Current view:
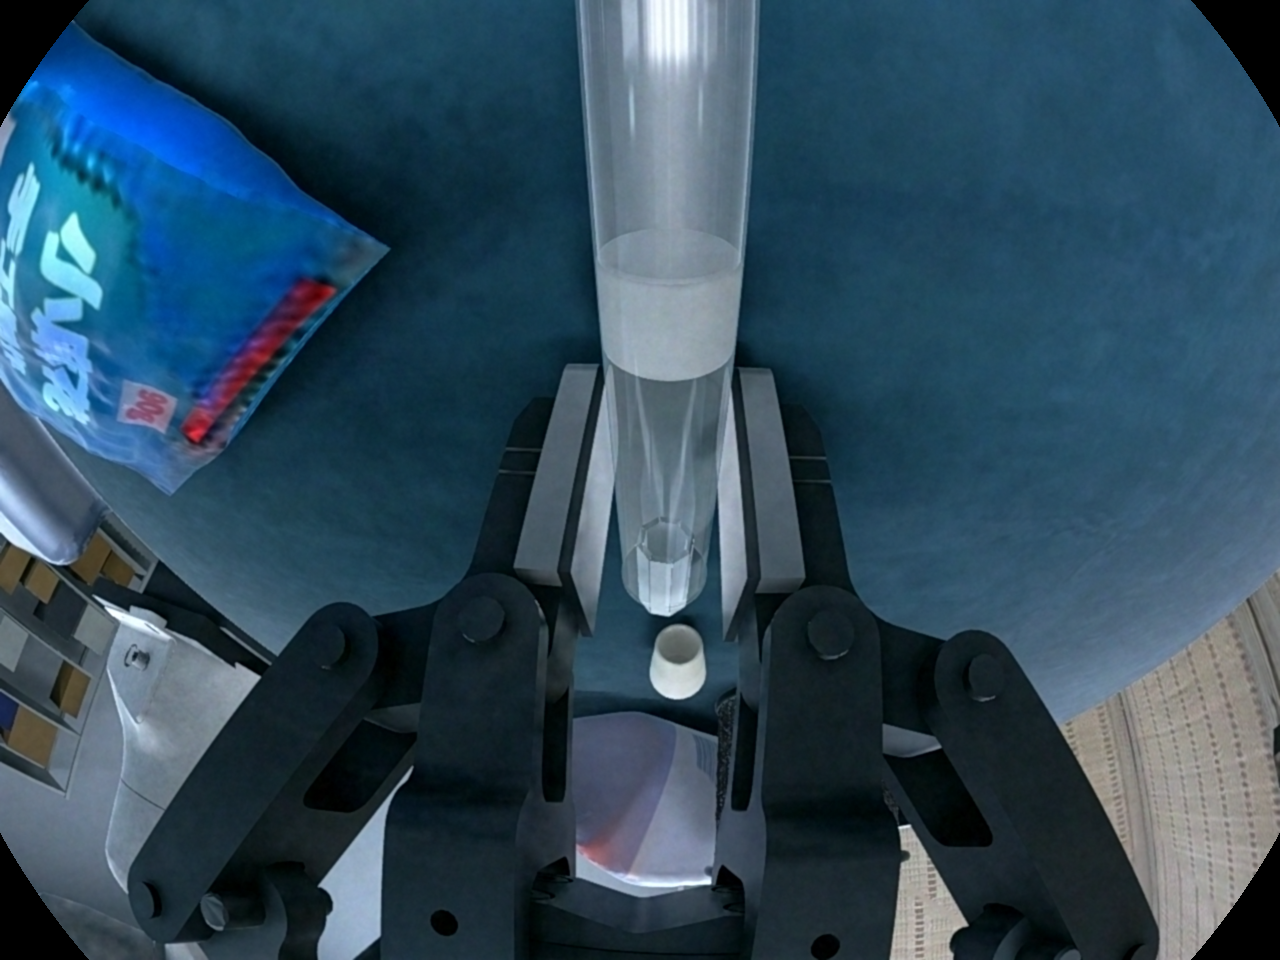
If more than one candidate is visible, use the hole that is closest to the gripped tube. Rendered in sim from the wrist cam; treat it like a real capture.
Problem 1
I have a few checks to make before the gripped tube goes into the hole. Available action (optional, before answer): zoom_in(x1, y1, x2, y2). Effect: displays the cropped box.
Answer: zoom_in(520, 450, 760, 690)
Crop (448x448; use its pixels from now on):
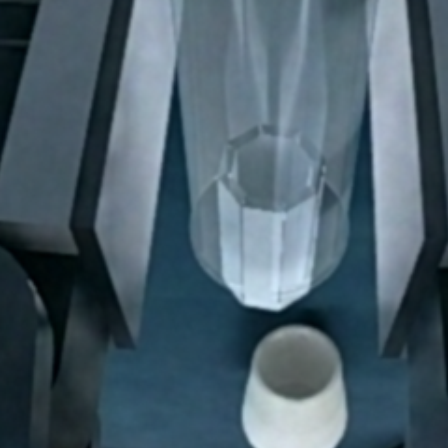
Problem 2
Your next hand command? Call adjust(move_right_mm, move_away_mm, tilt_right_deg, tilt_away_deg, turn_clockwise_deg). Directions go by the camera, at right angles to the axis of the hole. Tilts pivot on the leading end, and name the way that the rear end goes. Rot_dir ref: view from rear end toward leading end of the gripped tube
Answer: adjust(4.2, 0.9, -1, 1, 0)
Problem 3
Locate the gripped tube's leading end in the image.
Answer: (268, 269)
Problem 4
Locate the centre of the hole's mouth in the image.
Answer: (296, 363)
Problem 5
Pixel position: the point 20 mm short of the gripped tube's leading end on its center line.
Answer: (270, 188)
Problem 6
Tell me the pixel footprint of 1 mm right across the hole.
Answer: 6.1
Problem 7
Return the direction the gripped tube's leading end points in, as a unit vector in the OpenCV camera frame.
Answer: [0.03, 0.66, 0.75]
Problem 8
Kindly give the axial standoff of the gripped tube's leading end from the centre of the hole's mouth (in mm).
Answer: 34
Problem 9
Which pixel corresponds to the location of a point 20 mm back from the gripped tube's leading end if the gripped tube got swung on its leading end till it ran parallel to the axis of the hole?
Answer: (266, 186)
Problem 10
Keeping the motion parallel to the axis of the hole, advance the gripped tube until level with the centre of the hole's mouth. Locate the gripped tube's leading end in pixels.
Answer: (270, 368)
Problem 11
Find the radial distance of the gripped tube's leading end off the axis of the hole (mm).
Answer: 4
